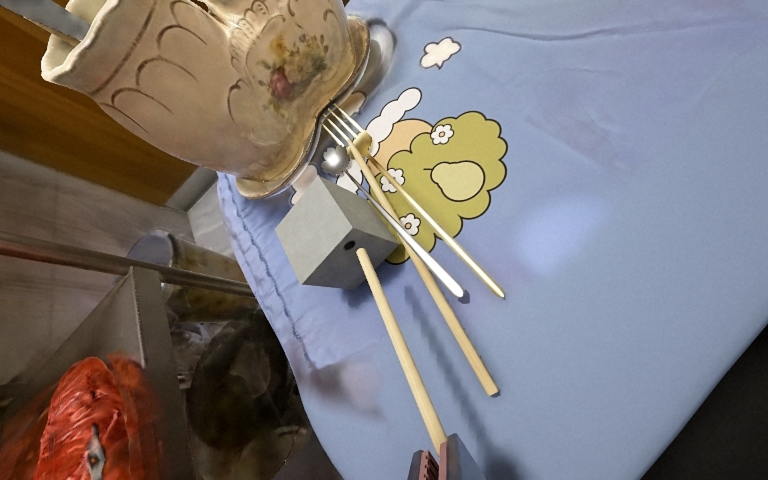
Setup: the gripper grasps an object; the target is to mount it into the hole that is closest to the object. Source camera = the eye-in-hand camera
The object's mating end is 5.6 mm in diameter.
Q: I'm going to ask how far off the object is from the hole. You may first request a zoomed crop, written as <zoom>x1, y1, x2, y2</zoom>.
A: <zoom>320, 200, 420, 300</zoom>
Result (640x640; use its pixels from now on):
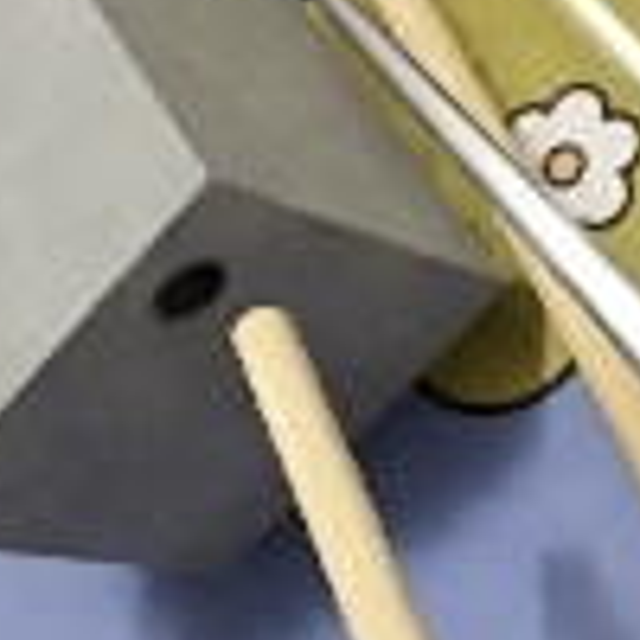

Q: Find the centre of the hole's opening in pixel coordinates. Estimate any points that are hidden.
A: [189, 291]

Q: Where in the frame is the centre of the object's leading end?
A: [258, 320]

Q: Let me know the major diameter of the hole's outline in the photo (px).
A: 77 px

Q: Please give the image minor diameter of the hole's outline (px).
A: 42 px

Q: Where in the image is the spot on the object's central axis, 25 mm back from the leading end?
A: [358, 558]

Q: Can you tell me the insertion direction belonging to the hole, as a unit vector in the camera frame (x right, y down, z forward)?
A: [-0.50, -0.70, 0.51]

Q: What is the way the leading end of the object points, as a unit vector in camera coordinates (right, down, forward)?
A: [-0.37, -0.76, 0.53]

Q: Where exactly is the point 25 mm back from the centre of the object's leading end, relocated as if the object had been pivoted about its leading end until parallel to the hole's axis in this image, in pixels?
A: [398, 537]

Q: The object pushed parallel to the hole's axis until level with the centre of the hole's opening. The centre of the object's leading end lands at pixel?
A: [209, 245]

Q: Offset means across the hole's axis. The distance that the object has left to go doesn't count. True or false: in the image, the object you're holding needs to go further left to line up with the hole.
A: True

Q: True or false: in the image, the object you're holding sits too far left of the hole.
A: False

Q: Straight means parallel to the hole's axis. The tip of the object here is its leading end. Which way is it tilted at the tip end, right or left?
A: right

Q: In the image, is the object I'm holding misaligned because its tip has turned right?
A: Yes

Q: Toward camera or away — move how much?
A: 5 mm away from the camera.
